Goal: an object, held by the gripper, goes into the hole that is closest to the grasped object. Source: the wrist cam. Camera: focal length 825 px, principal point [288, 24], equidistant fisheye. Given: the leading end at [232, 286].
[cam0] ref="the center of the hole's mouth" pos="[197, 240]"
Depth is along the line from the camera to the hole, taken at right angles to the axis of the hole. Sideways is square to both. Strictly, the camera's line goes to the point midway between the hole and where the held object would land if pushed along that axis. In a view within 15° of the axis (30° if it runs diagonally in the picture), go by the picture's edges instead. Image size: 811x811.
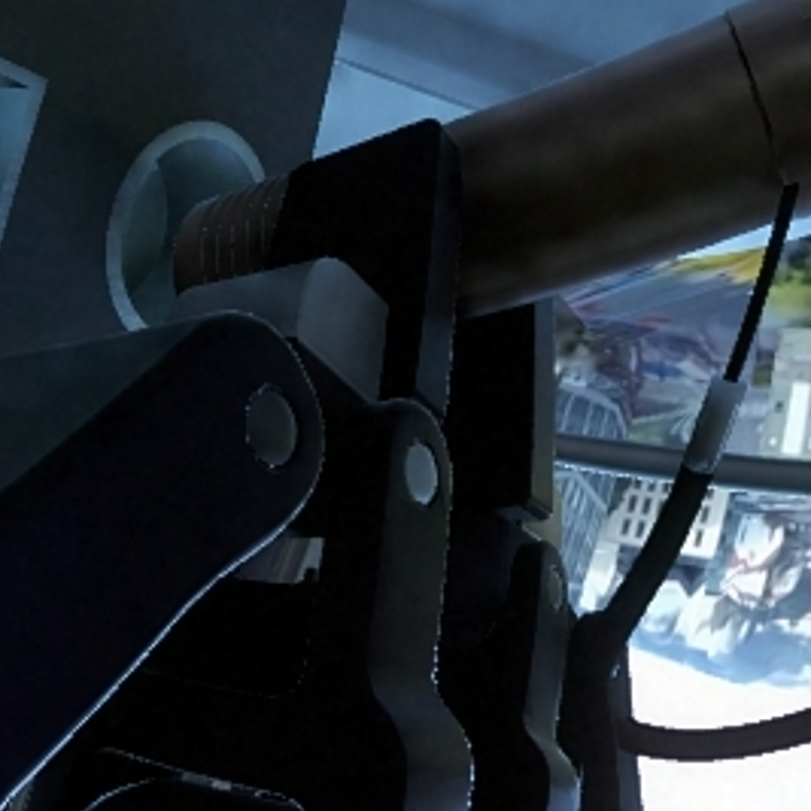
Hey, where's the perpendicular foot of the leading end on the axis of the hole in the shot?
[223, 245]
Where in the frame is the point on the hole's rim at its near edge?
[123, 221]
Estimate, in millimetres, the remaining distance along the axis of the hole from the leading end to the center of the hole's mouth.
5.3 mm
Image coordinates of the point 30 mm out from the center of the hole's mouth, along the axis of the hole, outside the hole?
[365, 270]
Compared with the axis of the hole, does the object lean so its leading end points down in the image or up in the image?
down
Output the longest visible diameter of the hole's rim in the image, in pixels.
203
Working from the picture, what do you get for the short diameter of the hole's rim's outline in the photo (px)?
139
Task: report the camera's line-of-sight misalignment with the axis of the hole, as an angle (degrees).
48
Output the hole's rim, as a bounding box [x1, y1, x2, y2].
[120, 138, 262, 339]
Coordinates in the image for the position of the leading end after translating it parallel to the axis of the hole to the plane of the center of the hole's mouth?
[206, 280]
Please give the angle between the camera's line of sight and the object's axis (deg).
53
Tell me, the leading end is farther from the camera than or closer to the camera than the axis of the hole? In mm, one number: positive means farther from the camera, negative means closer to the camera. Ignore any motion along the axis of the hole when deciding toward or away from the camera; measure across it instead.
4.0
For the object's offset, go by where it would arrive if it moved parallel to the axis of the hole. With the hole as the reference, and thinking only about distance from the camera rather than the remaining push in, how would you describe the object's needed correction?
Closer to the camera
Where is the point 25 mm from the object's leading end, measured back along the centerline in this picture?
[374, 247]
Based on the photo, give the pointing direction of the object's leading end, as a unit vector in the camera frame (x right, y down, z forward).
[-0.81, 0.38, 0.46]
